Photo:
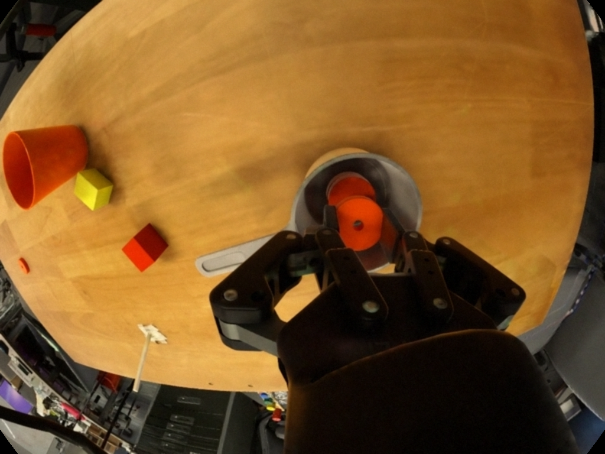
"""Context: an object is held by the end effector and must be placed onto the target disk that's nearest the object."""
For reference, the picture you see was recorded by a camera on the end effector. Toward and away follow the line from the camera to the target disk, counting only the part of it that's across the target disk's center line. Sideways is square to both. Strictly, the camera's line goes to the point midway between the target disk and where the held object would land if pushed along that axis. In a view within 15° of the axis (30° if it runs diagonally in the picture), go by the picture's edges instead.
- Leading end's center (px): [356, 221]
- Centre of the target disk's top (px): [352, 200]
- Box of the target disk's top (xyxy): [329, 177, 375, 222]
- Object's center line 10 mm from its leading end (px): [358, 225]
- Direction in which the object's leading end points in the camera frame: [0.02, -0.28, 0.96]
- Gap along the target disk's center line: 20.6 mm
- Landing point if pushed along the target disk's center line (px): [352, 209]
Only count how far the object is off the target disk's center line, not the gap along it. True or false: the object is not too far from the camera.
False
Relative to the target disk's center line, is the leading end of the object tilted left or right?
Left
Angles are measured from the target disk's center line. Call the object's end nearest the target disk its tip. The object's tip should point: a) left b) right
b
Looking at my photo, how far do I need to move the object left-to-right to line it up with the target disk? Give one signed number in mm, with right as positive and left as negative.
+3.0 mm
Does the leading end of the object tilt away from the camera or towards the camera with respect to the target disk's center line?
Away
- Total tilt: 10.9°
